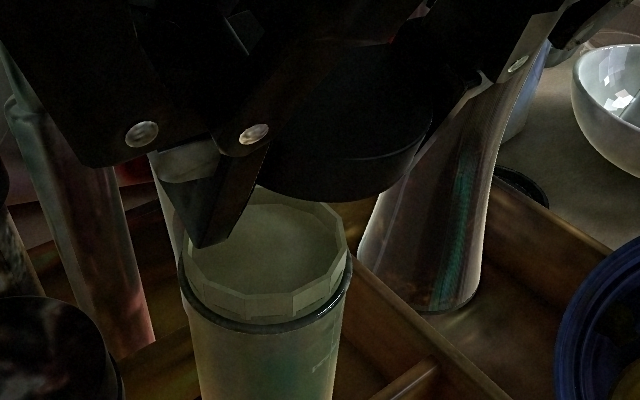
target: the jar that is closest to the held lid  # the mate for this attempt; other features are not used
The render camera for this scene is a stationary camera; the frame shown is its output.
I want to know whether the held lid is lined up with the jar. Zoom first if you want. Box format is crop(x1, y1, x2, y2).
crop(110, 0, 490, 380)
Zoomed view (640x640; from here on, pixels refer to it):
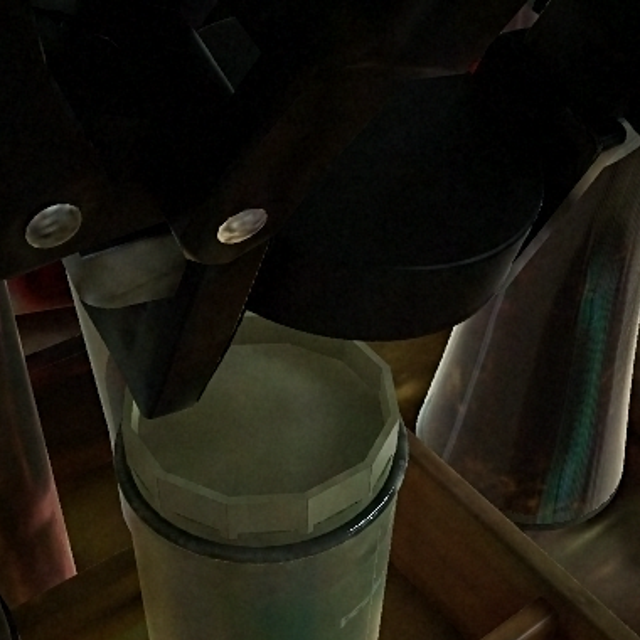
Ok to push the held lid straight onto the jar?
Not yet. Tilt the held lid's tail end 11 degrees left and 8 degrees away from the camera, pivoting on its lower end. Move the held lid 9.9 mm left and 0.7 mm away from the camera. Then push it straight on.
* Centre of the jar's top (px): x=262, y=395
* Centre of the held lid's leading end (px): x=333, y=196
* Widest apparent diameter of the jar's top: 276 px
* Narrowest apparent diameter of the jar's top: 195 px
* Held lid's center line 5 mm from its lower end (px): x=342, y=167
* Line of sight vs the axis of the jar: 45 degrees
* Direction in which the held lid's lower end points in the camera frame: [-0.25, 0.64, 0.73]
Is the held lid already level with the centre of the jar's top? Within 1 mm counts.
No
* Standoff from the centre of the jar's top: 37.9 mm
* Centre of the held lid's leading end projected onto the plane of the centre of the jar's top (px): x=324, y=399
